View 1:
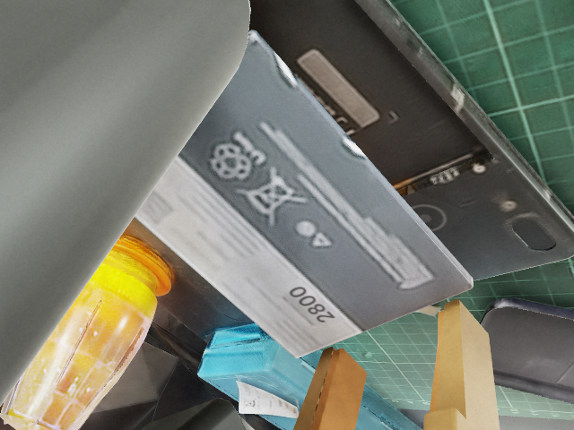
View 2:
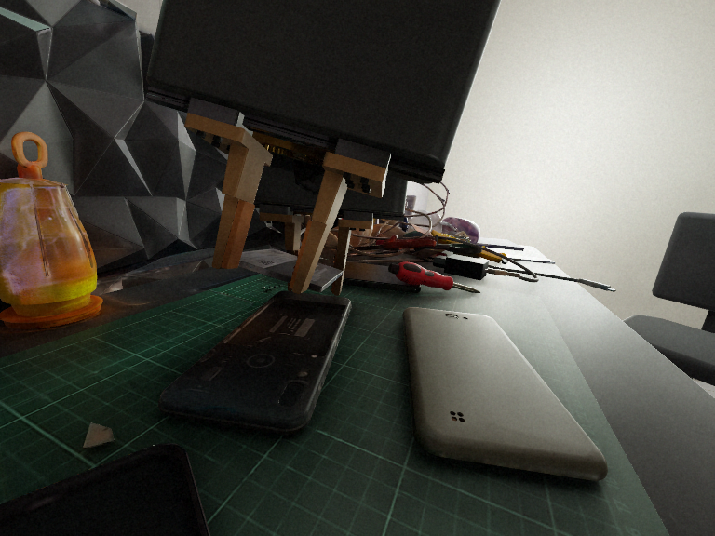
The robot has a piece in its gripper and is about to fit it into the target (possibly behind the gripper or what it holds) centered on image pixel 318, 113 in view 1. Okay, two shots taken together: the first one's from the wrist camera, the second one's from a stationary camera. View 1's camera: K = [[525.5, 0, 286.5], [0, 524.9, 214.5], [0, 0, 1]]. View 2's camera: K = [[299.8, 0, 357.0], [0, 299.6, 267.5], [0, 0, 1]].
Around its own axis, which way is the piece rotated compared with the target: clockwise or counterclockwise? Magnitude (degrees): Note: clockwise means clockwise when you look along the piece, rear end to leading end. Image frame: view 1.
Clockwise, 1°
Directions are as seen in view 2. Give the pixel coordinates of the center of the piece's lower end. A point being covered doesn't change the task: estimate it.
[291, 269]
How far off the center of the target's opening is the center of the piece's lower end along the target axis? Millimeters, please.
38.5 mm
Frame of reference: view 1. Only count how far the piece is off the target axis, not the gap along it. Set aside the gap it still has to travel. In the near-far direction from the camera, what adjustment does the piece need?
Move it nearer the camera.
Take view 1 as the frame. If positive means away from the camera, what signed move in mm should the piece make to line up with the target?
-3.0 mm
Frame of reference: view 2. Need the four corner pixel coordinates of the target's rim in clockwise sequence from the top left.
[220, 342], [273, 296], [346, 305], [324, 356]
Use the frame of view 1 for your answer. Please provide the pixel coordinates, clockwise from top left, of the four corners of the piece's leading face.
[99, 173], [254, 26], [475, 279], [298, 350]
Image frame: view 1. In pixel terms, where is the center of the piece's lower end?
[281, 224]
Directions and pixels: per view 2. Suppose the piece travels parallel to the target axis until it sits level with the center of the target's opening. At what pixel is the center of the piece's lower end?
[290, 322]
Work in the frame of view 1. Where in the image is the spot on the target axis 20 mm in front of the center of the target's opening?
[300, 162]
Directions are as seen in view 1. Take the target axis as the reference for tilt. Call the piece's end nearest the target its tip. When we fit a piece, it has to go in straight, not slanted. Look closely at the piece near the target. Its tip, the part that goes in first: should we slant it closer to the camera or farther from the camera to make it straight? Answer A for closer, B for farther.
A
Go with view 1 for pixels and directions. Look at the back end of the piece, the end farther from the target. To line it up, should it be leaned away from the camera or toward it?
Away
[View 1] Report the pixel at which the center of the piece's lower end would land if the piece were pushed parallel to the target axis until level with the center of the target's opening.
[319, 121]
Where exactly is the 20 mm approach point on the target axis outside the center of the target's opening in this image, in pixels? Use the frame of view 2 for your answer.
[295, 294]
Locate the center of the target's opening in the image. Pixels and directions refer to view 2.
[294, 321]
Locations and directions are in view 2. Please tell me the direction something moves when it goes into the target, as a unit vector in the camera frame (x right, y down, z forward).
[-0.08, 0.96, 0.25]
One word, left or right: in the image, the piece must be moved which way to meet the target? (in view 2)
right
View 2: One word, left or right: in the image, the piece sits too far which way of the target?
left
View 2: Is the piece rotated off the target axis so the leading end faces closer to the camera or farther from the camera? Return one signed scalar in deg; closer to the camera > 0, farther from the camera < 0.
4
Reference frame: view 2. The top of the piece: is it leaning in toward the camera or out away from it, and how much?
Out away from the camera, 4 degrees
